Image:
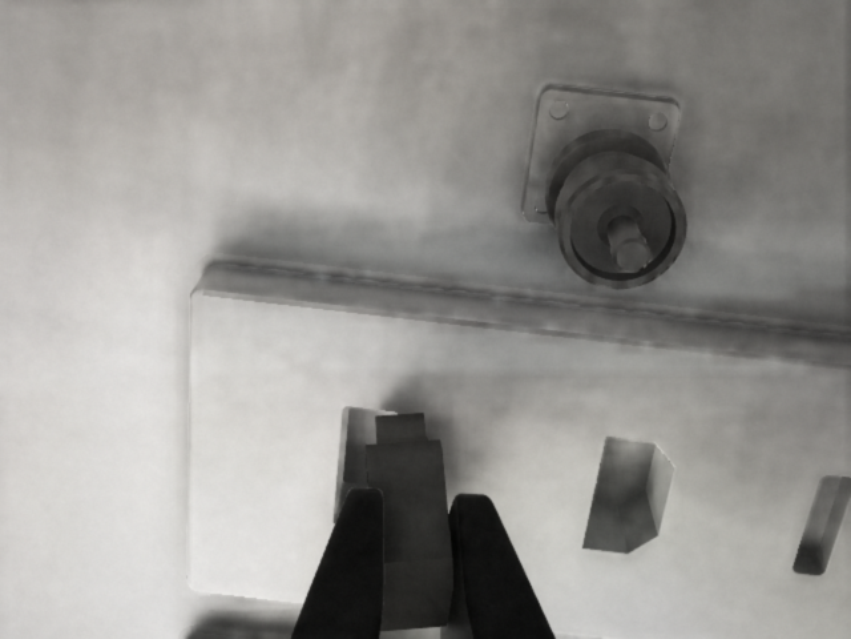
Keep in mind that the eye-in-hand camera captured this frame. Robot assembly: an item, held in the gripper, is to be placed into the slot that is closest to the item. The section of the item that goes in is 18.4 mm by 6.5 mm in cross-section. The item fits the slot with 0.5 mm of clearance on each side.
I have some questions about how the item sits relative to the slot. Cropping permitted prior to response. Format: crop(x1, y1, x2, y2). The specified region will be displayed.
crop(270, 289, 620, 639)
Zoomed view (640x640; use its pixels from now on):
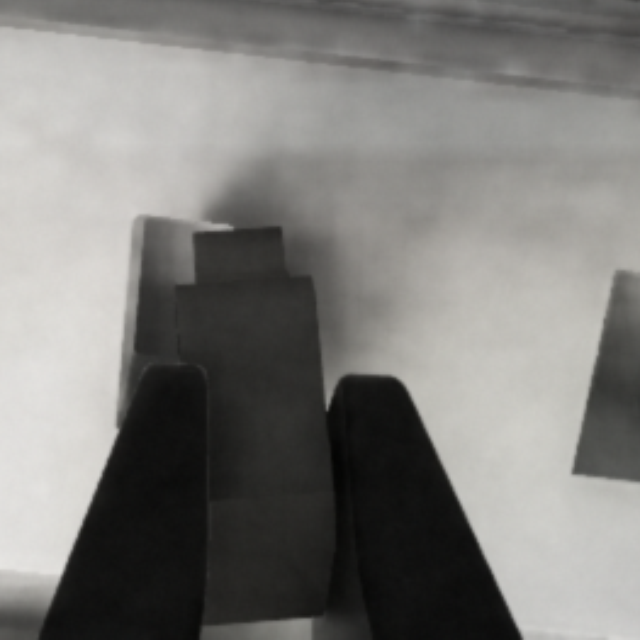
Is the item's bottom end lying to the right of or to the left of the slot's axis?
Right
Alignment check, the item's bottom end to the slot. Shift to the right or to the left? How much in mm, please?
Left, 5.2 mm
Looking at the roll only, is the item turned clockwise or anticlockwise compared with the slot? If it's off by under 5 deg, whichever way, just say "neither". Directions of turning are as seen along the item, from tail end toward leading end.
Anticlockwise
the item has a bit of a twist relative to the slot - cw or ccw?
ccw
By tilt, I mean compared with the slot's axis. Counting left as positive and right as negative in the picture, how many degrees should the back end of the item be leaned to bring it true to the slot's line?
6.8°
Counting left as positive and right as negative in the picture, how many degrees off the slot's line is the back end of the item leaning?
-6.8°
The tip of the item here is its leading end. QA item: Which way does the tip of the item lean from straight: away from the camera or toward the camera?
The tip leans 1.6° away from the camera.
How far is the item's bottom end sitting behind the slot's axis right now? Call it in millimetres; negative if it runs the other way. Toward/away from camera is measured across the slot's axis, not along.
-1.2
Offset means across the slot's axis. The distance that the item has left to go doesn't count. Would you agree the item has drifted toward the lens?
Yes
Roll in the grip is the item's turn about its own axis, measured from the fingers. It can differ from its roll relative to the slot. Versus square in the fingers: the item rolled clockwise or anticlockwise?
Anticlockwise
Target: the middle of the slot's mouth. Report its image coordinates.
[174, 331]
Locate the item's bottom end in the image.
[242, 336]
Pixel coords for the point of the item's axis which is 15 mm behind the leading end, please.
[254, 456]
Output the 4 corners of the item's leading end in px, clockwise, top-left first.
[192, 232], [281, 226], [289, 434], [205, 440]
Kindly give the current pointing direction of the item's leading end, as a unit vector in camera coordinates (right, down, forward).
[-0.08, -0.41, 0.91]
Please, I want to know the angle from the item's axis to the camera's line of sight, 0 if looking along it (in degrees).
32.7 deg
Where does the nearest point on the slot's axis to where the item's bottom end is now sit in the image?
[172, 339]
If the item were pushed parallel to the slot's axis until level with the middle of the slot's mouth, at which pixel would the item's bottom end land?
[243, 328]
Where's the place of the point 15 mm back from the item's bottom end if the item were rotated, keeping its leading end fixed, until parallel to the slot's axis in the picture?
[227, 458]
